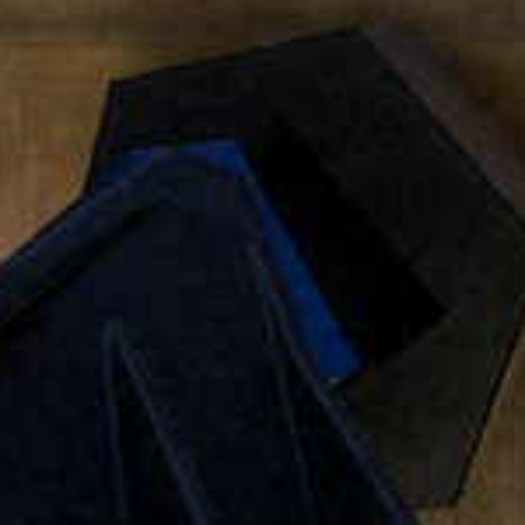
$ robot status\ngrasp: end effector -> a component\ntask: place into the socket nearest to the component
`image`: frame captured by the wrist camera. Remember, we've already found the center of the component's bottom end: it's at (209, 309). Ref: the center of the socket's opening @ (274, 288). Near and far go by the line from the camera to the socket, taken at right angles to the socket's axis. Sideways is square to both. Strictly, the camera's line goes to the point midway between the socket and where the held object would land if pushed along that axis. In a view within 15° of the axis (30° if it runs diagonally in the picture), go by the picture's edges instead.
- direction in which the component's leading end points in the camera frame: [0.56, -0.10, 0.82]
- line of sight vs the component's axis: 38.6 degrees
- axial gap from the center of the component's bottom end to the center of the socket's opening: 21.2 mm
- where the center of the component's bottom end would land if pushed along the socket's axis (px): (271, 272)
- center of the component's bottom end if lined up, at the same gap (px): (212, 327)

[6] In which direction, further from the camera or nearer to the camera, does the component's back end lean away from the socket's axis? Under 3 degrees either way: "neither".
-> further

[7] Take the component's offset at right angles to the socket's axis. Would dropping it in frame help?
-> Yes

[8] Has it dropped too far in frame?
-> No

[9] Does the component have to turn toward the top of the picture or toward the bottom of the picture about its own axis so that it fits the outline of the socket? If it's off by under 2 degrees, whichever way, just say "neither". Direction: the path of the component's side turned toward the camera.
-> up

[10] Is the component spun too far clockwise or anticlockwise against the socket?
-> clockwise

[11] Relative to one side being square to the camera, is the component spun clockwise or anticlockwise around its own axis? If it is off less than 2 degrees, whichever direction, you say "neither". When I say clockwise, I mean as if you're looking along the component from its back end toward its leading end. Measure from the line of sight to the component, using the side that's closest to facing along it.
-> anticlockwise

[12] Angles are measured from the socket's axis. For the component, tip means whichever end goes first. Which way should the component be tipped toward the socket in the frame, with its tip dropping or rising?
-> rising

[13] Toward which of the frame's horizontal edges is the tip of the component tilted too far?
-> Toward the bottom edge
